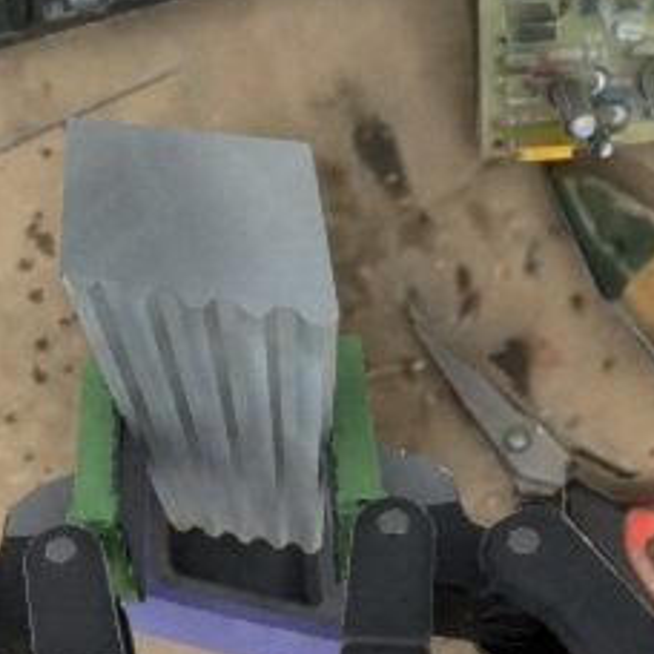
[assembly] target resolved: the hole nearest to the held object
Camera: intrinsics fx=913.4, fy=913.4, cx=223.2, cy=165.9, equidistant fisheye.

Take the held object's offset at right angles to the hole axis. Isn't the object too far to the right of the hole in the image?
No
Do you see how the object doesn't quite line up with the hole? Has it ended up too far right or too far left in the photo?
It's ended up too far left.
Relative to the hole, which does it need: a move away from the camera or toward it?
toward
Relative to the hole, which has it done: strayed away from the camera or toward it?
away
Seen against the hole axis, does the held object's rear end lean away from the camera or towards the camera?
Towards
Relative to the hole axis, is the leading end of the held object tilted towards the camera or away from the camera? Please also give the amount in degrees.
15° away
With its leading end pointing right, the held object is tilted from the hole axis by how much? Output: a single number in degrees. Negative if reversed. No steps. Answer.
+7
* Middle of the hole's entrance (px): (240, 535)
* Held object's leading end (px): (239, 484)
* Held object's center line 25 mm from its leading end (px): (231, 447)
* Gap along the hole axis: 7.3 mm
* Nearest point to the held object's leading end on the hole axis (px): (244, 520)
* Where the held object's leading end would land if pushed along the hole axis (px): (235, 500)
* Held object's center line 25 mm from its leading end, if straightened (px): (253, 423)
